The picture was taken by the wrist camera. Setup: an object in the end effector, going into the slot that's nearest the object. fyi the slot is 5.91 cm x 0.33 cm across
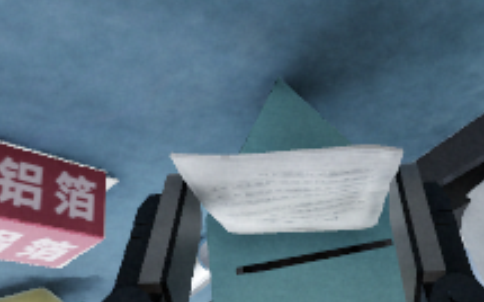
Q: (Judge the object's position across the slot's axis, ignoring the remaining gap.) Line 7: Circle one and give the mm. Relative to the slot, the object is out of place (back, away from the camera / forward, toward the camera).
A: Back, away from the camera, 5.3 mm
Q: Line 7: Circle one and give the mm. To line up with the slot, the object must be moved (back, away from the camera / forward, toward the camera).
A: Forward, toward the camera, 5.3 mm
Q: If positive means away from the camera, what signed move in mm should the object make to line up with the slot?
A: -5.3 mm
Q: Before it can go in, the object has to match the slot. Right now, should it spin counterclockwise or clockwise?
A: counterclockwise
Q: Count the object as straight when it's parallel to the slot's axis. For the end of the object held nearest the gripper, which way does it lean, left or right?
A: left
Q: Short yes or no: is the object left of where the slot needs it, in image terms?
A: Yes
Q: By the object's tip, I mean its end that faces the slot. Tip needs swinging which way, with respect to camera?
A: Toward the camera.
